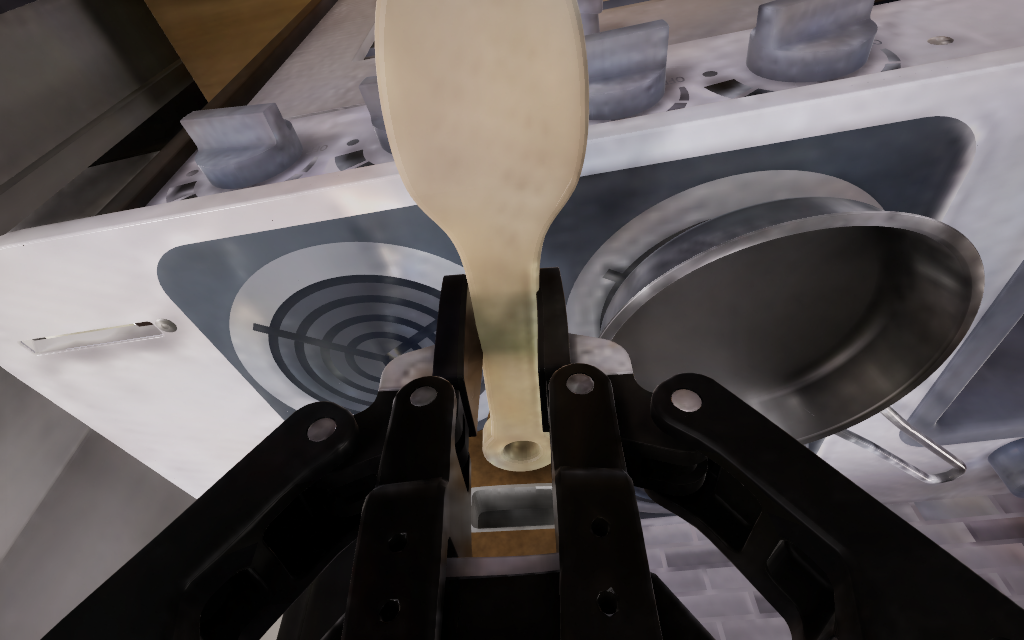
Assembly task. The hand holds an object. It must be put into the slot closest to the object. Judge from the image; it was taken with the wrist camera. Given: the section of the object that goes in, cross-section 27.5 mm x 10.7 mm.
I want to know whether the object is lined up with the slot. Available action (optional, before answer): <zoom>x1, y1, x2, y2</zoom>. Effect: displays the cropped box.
<zoom>370, 270, 720, 620</zoom>
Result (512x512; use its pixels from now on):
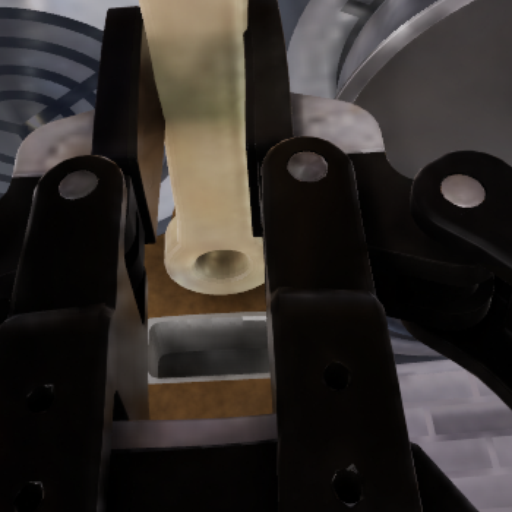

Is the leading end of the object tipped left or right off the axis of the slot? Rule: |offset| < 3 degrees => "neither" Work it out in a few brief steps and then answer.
Leading end at (224, 279)
50 mm back along its center line: (211, 147)
If it were straight, that would be at (210, 159)
The difference has a component of 2.4 px right
At about 4.87 px/mm, that's 2.4 / 4.87 = 0.5 mm
Its tail end leans asin(0.5 / 50) = 1° that way, so its leading end points left
Answer: neither

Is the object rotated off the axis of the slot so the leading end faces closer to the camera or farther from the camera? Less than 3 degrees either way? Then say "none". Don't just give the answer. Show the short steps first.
If it were straight, the object would be seen about 28° from end-on
It's seen about 32° from end-on
Its tail end leans 32 - 28 = 4° farther from the camera, so its leading end points closer to the camera
Answer: closer

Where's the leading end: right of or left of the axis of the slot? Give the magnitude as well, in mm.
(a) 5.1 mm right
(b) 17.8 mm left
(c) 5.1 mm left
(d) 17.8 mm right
a

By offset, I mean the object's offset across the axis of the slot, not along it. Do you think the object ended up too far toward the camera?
No

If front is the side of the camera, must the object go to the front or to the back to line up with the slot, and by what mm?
To the front, 16.3 mm.

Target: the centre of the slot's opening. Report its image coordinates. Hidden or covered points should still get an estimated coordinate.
(212, 346)

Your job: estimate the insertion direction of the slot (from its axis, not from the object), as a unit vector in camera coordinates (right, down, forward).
[0.07, 0.70, 0.71]

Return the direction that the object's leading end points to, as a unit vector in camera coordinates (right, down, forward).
[0.07, 0.74, 0.67]

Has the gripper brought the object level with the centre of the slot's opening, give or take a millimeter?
yes

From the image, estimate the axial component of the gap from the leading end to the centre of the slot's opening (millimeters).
0.8 mm

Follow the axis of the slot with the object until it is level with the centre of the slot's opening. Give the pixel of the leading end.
(224, 280)
